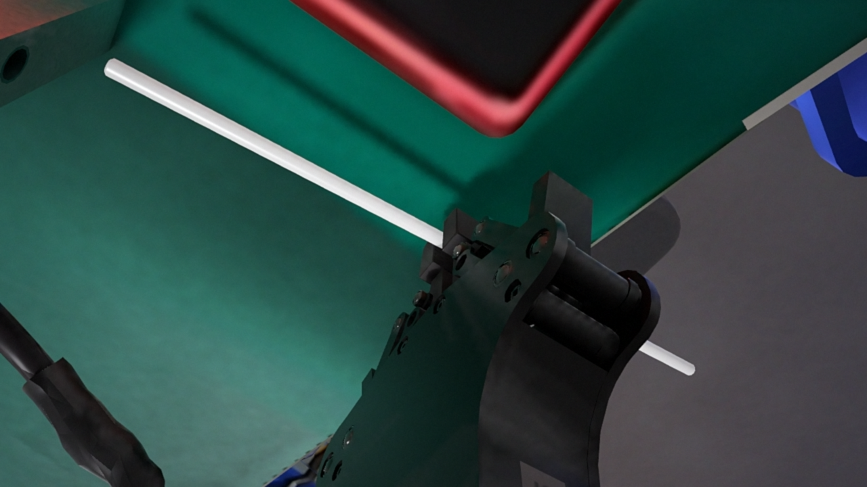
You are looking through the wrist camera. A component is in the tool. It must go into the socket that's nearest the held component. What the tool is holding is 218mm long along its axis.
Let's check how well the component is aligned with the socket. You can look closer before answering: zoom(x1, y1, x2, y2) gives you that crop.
zoom(0, 0, 320, 320)
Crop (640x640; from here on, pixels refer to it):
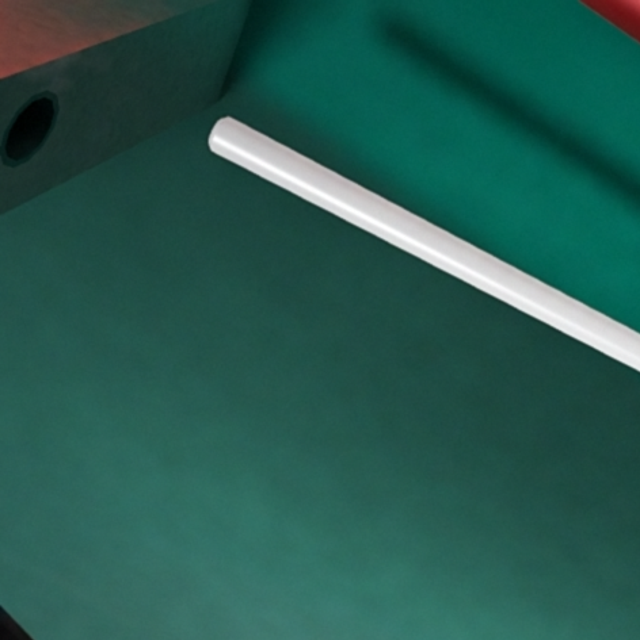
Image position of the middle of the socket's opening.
(30, 129)
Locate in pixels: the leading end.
(215, 131)
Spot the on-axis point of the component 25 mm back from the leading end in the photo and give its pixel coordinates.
(420, 238)
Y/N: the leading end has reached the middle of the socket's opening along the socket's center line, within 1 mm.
no
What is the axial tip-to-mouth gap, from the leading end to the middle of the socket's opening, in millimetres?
10.3
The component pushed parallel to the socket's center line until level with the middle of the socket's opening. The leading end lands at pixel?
(125, 80)
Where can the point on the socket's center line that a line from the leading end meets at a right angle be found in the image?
(133, 185)
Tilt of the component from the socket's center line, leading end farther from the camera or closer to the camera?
closer
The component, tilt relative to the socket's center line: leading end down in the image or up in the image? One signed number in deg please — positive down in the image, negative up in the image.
+2.6
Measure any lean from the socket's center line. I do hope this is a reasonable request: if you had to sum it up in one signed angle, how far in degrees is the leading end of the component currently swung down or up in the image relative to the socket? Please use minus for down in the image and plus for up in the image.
-2.6°
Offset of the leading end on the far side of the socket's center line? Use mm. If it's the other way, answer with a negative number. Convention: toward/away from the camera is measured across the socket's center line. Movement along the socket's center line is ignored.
+13.7
